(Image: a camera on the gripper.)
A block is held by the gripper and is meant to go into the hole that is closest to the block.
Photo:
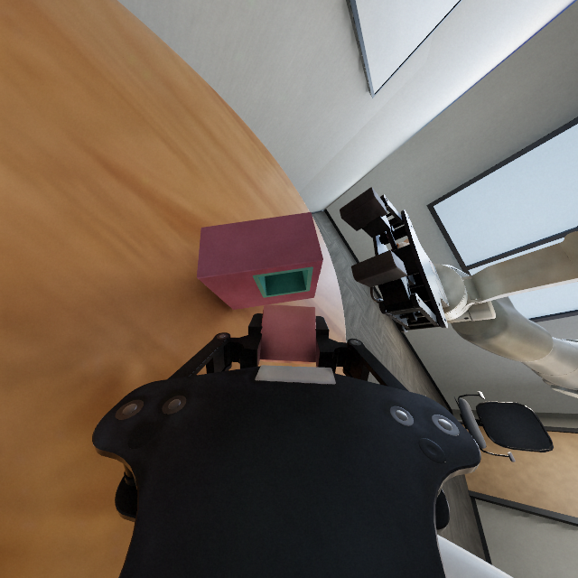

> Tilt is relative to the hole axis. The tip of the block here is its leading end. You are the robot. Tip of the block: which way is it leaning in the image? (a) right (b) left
a
